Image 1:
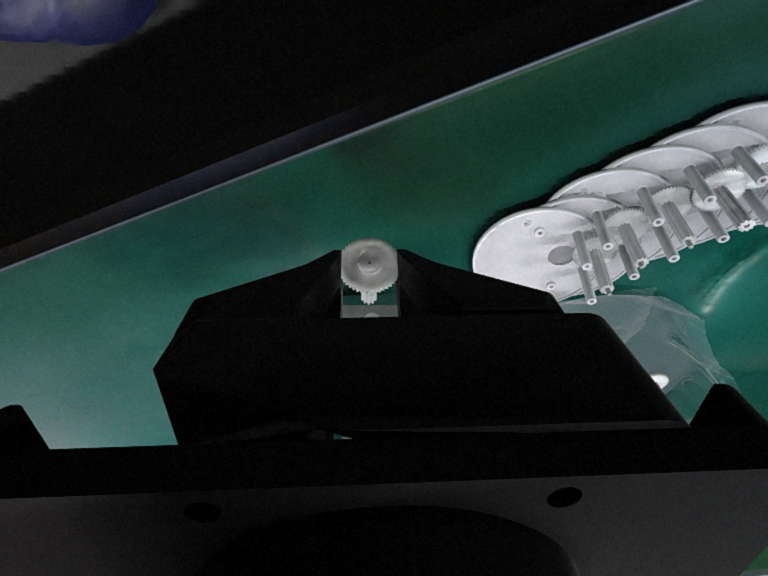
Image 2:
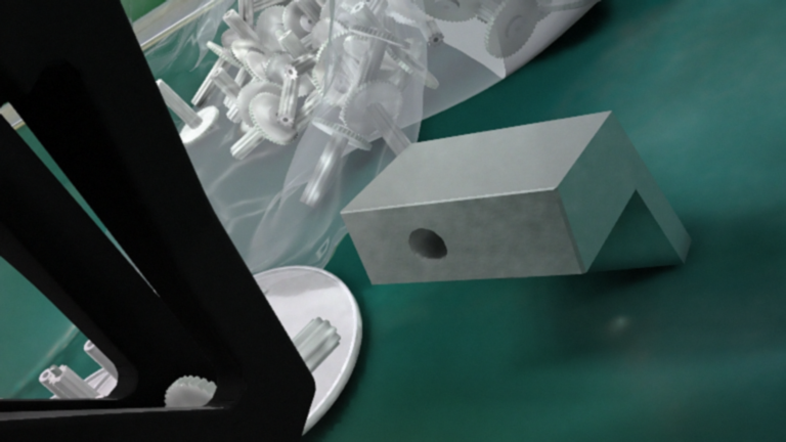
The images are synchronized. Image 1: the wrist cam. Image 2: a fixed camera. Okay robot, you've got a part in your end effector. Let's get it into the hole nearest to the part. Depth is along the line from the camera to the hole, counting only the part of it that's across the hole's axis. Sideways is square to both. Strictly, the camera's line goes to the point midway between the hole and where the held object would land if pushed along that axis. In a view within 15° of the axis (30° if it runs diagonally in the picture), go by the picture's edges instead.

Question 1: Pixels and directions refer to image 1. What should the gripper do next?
Swing the part's rear end 5° to the left, pivoting on its leading end. Move the part 3.8 mm away from the viewer. Then guide it straight in.
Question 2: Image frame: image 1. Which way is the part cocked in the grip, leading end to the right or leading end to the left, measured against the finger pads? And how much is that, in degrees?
0°
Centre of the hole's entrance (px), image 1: (371, 320)
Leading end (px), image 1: (368, 297)
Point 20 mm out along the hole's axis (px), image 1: (368, 302)
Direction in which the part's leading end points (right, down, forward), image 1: [-0.04, 0.46, 0.89]
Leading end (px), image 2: (325, 331)
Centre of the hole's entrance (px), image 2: (427, 246)
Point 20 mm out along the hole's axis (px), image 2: (375, 308)
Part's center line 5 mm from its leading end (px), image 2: (307, 350)
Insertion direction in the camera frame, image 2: [0.48, -0.51, 0.71]
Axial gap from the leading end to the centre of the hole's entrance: 31.8 mm
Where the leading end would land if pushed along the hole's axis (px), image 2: (415, 230)
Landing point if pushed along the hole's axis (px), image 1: (374, 328)
